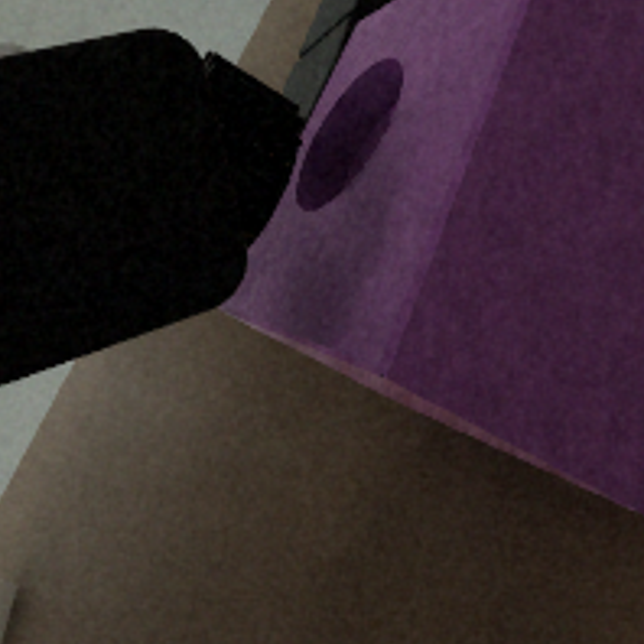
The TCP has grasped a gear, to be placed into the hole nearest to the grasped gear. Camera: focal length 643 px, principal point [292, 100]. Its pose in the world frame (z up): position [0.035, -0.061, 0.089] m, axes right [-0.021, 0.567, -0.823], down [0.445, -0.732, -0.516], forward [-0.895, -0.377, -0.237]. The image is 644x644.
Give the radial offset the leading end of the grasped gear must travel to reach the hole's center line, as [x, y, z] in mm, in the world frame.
[-17.1, 3.9, 0.0]
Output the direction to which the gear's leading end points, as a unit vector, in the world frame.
[-0.07, -0.04, -1.00]
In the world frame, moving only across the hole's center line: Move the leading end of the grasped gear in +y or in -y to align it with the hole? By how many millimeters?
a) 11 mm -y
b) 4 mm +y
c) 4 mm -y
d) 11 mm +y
b
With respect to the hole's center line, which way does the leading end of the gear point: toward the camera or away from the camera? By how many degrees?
away, 4.9°
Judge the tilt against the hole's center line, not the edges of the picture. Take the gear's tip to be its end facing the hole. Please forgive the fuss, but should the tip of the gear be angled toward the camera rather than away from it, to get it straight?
Yes
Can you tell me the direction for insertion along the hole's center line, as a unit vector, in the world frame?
[0.00, 0.00, -1.00]
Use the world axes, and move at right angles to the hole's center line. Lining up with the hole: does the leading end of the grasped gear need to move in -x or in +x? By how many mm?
-x, 17 mm
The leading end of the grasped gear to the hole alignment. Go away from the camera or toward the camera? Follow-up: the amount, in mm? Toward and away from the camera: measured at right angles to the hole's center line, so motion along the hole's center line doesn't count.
away, 13 mm
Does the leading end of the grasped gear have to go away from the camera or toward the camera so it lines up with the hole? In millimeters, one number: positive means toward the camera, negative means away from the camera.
-13
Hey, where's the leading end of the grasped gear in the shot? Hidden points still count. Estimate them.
[249, 193]
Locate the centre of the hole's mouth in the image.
[346, 132]
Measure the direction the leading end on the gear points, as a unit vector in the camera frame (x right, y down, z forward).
[0.80, 0.51, 0.32]
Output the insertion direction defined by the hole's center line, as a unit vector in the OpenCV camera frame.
[0.82, 0.52, 0.24]
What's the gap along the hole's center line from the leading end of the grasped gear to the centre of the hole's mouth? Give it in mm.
10 mm
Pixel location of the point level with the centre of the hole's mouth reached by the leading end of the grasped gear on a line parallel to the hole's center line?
[332, 240]
